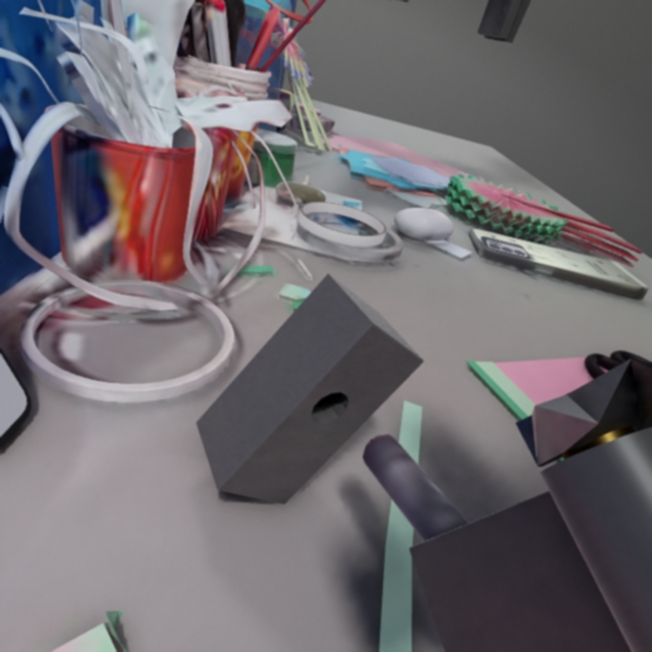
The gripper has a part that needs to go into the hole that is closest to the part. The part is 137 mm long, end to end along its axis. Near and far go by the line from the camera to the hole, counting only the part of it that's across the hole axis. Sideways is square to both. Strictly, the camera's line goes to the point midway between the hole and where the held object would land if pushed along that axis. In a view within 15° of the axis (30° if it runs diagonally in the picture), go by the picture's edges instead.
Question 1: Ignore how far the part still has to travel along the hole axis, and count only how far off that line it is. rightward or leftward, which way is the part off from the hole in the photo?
rightward
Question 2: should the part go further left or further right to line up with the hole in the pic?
further left
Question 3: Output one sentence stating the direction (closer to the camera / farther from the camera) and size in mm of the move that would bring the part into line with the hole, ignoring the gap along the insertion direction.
Move it 3.6 mm closer to the camera.
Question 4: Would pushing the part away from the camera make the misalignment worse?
Yes
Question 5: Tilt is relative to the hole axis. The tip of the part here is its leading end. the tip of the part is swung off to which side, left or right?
left
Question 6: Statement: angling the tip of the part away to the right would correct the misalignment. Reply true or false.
true
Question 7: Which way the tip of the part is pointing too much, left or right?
It points too much to the left.
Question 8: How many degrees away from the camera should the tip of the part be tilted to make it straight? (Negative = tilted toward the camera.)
-6°
